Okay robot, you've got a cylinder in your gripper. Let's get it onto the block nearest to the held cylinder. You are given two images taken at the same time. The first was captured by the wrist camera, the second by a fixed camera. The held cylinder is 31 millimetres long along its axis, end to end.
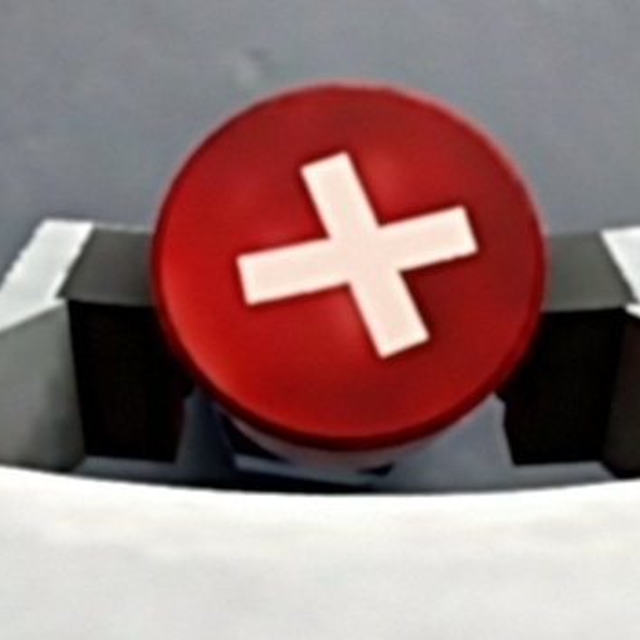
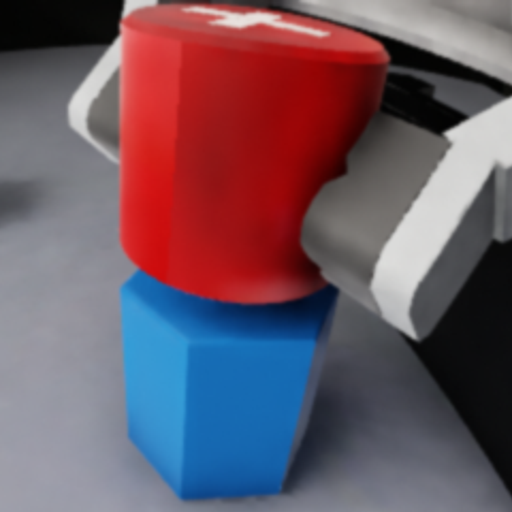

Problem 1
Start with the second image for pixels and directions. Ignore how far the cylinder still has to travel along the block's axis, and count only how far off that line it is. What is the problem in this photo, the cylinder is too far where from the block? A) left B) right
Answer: A

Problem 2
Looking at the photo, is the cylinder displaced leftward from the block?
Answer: Yes

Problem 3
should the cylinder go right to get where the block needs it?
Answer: yes

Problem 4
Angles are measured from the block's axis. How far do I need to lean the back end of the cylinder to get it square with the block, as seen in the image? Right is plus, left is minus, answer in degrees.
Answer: -3.4°

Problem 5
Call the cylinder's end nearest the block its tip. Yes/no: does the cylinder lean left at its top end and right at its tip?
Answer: no

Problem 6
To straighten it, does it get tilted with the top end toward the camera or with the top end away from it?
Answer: Top away

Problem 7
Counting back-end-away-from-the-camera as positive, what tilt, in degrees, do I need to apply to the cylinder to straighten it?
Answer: 3.0 degrees
